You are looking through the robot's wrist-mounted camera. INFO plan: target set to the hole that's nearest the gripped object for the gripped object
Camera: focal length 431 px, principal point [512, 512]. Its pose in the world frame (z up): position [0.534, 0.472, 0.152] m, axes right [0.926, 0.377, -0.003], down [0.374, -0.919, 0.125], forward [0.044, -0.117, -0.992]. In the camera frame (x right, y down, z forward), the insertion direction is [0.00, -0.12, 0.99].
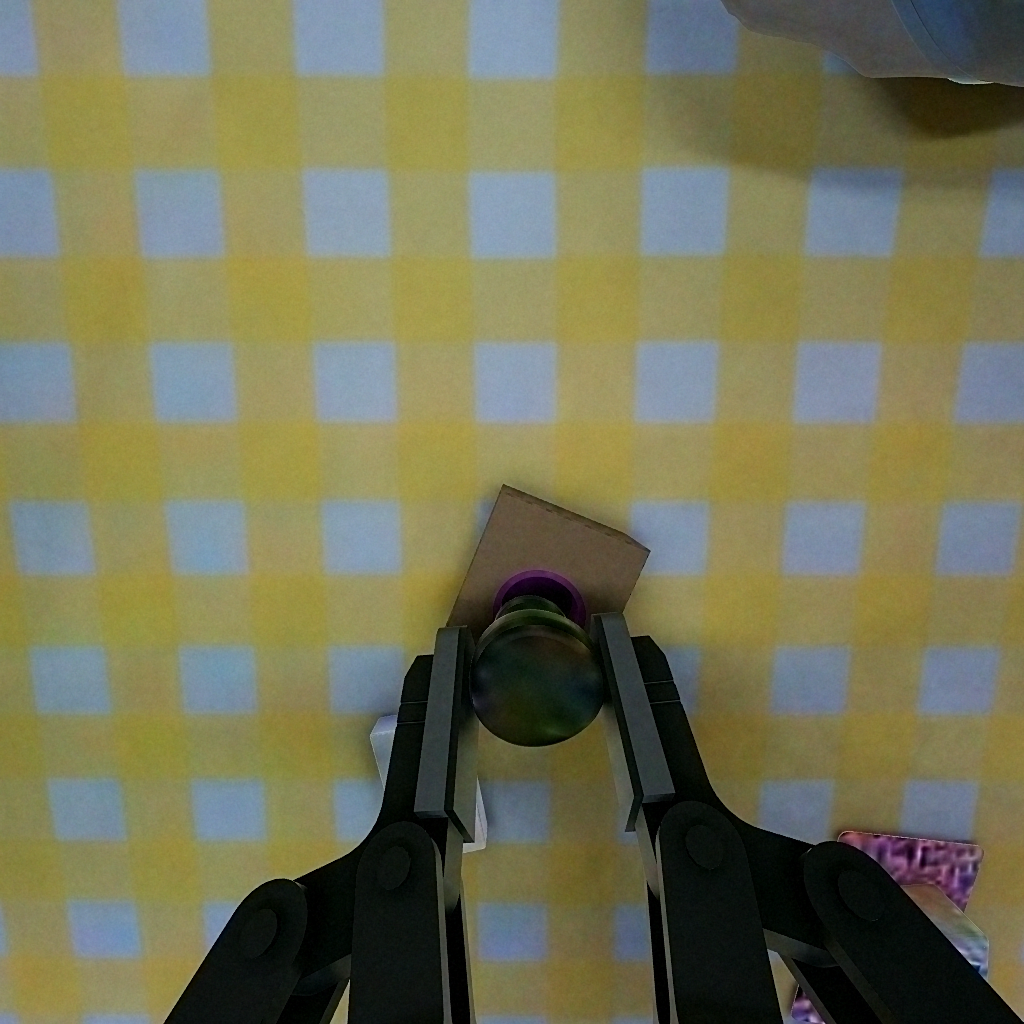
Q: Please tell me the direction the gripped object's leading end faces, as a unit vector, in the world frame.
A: [0.00, 0.05, -1.00]
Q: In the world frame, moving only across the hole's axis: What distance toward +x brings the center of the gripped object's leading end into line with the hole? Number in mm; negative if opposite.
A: 1.9
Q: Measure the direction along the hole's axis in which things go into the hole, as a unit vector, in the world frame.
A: [0.00, 0.00, -1.00]
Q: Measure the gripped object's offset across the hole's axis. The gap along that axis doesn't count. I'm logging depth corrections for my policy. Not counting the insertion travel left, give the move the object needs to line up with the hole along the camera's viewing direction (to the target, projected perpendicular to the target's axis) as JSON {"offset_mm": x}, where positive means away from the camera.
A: {"offset_mm": -1.1}
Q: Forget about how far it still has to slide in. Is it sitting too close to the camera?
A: No
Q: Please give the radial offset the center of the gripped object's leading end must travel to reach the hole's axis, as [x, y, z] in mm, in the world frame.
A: [1.9, 2.4, 0.0]
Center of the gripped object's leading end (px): [531, 629]
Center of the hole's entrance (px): [539, 614]
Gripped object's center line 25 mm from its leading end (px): [533, 679]
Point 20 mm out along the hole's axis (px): [544, 643]
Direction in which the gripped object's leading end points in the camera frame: [0.02, -0.17, 0.99]
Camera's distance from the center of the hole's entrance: 13.1 cm
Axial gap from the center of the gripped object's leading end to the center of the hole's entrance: 7.7 mm
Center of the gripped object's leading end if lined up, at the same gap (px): [540, 624]
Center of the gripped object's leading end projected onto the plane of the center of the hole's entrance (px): [530, 619]
